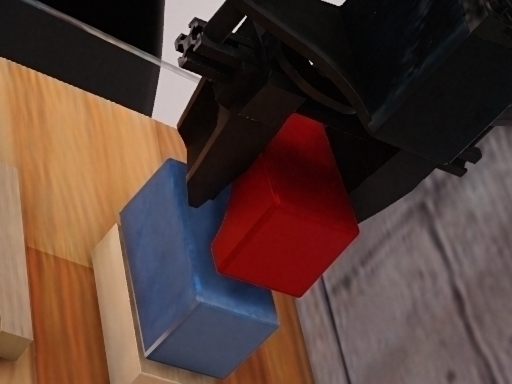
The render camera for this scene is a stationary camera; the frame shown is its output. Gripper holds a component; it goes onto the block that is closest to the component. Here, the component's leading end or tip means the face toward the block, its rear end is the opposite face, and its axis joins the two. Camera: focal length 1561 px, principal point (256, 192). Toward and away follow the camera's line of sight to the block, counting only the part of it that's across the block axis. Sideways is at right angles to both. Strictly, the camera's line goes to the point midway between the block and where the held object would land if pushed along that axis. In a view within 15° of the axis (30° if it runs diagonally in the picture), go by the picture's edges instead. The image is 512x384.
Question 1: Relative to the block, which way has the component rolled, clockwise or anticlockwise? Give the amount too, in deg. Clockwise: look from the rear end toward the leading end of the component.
1 degree anticlockwise
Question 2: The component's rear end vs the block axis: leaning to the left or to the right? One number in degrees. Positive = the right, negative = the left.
-1
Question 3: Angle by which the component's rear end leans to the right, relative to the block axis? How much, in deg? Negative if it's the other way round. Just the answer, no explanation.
-1
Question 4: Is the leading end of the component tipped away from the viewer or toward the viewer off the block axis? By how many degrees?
0 degrees
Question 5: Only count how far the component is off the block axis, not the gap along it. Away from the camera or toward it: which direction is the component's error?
Away from the camera.
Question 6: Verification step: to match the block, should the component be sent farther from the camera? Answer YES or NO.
NO
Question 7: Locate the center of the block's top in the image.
(224, 238)
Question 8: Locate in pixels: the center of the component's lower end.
(237, 211)
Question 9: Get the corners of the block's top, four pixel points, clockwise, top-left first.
(167, 153), (246, 182), (285, 328), (199, 301)
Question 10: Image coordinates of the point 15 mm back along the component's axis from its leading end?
(266, 177)
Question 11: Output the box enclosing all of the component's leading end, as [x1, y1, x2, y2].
[177, 125, 300, 301]
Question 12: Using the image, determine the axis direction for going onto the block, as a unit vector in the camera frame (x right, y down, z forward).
[-0.57, 0.65, 0.51]
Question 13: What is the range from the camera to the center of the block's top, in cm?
46.0 cm
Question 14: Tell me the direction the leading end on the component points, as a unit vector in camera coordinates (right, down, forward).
[-0.57, 0.66, 0.50]
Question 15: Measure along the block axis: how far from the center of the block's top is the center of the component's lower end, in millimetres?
8.2 mm
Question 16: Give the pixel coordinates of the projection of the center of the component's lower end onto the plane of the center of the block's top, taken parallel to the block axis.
(221, 229)
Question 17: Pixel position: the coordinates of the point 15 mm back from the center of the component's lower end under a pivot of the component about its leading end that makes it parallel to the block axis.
(266, 178)
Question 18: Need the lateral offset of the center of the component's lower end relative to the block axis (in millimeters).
3.8
